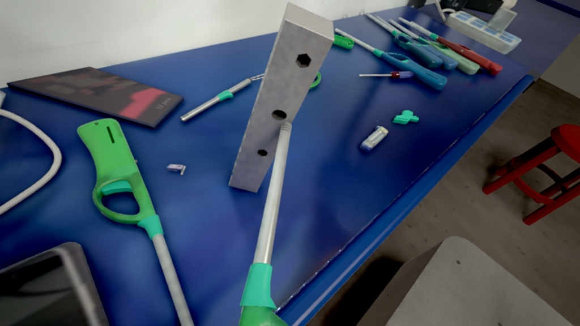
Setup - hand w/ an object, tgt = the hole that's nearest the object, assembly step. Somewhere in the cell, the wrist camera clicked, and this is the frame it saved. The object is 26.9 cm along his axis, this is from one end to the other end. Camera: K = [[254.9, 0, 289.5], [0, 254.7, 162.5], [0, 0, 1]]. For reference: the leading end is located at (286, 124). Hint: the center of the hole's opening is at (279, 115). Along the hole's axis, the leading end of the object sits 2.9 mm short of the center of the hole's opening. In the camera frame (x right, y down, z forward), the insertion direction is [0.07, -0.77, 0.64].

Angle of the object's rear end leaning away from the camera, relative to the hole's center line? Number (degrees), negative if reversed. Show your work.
If it were straight, the object would be seen about 42° from end-on
It's seen about 43° from end-on
Its rear end leans 43 - 42 = 1° farther from the camera, so its leading end points closer to the camera
Answer: +1
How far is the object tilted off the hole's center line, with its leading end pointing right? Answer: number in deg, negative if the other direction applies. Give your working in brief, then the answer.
Leading end at (286, 124)
50 mm back along its center line: (279, 176)
If it were straight, that would be at (281, 175)
The difference has a component of 1.2 px left
At about 1.51 px/mm, that's 1.2 / 1.51 = 0.8 mm
Its rear end leans asin(0.8 / 50) = 1° that way, so its leading end points right
Answer: +1
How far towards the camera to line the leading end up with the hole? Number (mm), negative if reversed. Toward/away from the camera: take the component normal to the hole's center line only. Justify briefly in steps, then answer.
Leading end at (286, 124), hole at (279, 115)
Gap along the axis ≈ 2.9 mm
Pushed straight in, it lands at (287, 122)
Its miss has a component of 5.9 px farther from the camera
Scale that way ≈ 0.98 px/mm
Offset = 5.9 / 0.98 = 6.0 mm
Answer: +6.0
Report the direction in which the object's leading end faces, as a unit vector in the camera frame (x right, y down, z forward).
[0.09, -0.78, 0.62]
